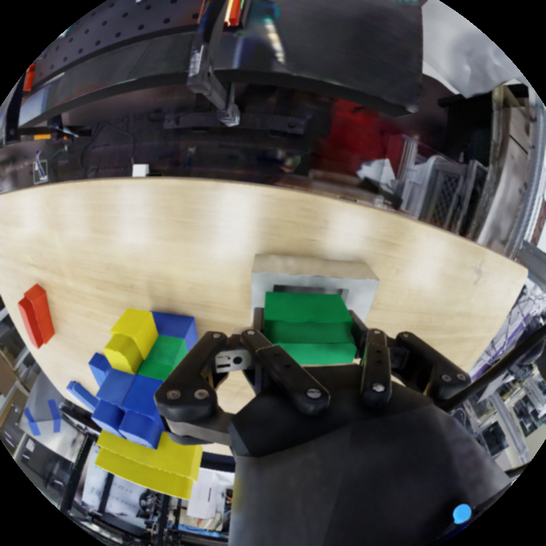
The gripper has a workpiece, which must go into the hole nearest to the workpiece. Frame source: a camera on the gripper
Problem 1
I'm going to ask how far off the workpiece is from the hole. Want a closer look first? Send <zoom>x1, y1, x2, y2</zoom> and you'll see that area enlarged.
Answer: <zoom>210, 210, 400, 400</zoom>
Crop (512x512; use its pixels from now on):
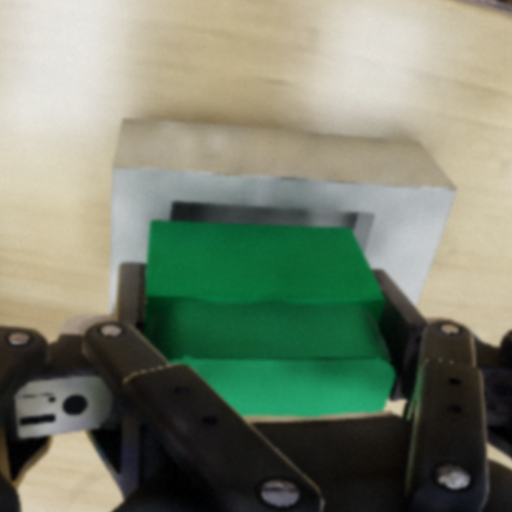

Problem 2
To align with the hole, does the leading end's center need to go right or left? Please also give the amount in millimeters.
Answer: 7.5 mm right

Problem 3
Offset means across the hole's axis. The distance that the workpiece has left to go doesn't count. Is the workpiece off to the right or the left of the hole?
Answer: It's off to the left.

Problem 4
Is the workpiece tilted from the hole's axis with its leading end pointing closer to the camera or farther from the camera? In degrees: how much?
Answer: 2.9 degrees farther

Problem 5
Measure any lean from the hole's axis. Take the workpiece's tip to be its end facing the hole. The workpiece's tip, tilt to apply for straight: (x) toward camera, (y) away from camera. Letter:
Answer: x

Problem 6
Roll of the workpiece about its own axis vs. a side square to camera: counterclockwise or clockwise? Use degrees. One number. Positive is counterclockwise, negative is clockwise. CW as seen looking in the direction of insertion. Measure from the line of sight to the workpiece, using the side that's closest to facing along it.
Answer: -15.4

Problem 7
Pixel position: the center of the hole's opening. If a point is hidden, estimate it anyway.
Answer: (268, 252)

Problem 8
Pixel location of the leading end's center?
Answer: (247, 266)

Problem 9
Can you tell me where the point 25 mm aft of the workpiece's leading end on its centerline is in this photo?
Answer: (257, 315)

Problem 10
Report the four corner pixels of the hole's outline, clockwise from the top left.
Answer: (171, 200), (375, 213), (351, 295), (164, 287)

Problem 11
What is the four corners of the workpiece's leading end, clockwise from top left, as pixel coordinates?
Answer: (149, 219), (351, 227), (333, 306), (146, 302)

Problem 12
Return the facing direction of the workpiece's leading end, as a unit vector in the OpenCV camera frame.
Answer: [0.01, -0.42, 0.91]

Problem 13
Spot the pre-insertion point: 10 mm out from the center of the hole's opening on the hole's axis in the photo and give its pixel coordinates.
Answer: (272, 270)

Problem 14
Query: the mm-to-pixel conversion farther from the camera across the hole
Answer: 2.5

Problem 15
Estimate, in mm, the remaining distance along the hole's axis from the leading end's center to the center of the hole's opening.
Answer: 6.9 mm

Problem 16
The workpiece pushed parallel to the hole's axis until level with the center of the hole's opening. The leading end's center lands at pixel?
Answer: (245, 253)
